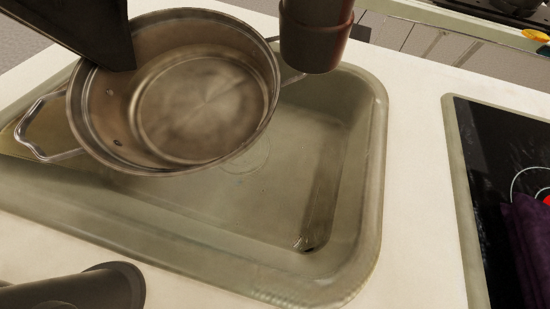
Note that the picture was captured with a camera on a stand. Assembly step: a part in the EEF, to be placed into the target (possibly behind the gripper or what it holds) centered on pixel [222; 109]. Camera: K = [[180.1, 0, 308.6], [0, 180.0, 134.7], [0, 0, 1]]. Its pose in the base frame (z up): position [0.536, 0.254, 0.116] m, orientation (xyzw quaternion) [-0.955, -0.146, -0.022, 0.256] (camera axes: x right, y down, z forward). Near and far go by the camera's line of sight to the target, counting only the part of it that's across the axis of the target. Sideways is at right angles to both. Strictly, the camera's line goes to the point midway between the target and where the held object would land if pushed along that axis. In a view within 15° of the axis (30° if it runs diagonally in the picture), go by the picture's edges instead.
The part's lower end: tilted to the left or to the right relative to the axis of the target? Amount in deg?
5° right
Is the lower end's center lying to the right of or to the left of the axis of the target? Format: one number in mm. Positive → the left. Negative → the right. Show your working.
Lower end at (206, 104), target at (222, 109)
Gap along the axis ≈ 7.1 mm
Pushed straight in, it lands at (210, 110)
Its miss has a component of 11.3 px to the left
Scale that way ≈ 1.51 px/mm
Offset = 11.3 / 1.51 = 7.5 mm
Answer: +7.5
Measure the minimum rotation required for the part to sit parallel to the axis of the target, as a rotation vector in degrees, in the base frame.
[-9, -4, 0]
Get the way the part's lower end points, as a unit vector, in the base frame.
[-0.07, 0.16, -0.98]
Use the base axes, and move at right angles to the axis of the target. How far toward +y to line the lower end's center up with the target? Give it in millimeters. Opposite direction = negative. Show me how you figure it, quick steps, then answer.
Move to the right ≈ 7.5 mm, along [0.64, 0.77, 0.00]
Move further from the camera ≈ -3.0 mm, along [-0.77, 0.64, 0.00]
y: 7.5 × 0.77 + -3.0 × 0.64 = 3.9 mm
Answer: +3.9
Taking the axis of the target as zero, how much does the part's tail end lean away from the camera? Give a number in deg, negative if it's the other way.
-9
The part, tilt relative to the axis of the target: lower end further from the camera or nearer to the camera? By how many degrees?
9° further
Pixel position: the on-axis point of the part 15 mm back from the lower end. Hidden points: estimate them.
(196, 92)
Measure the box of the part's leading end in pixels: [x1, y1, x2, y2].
[134, 54, 270, 167]
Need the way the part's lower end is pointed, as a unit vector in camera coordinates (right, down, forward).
[-0.14, 0.32, 0.94]
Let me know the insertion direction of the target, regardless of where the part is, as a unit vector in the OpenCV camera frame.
[-0.12, 0.48, 0.87]
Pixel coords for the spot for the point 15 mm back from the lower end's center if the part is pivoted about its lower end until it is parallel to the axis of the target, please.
(197, 89)
